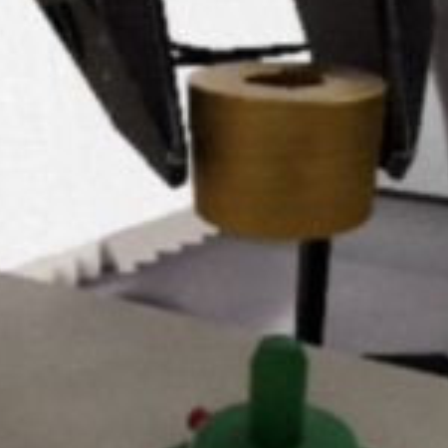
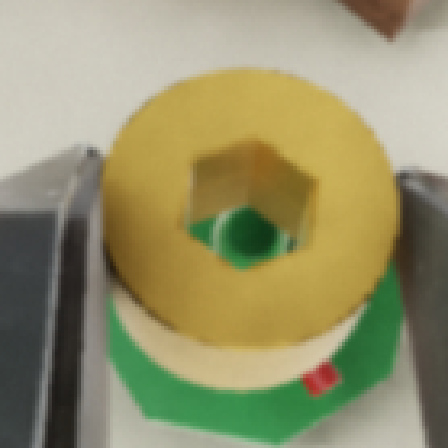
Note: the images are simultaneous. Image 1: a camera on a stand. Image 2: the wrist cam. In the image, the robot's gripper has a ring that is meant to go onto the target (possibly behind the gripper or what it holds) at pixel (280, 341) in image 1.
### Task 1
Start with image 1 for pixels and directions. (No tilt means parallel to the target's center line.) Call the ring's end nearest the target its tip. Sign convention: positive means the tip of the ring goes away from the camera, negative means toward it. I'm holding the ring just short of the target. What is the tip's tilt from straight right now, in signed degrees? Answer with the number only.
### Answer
7.5

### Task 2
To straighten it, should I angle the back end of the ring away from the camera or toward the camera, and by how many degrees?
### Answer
Away from the camera, 7.5 degrees

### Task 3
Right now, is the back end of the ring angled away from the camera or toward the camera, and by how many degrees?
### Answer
Toward the camera, 7.5 degrees

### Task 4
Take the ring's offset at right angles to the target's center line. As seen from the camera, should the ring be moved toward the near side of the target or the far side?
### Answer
near

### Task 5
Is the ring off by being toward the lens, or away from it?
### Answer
Away from the lens, 7 mm.

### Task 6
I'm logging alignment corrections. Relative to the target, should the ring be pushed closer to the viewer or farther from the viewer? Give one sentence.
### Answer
It should be pushed closer to the viewer.
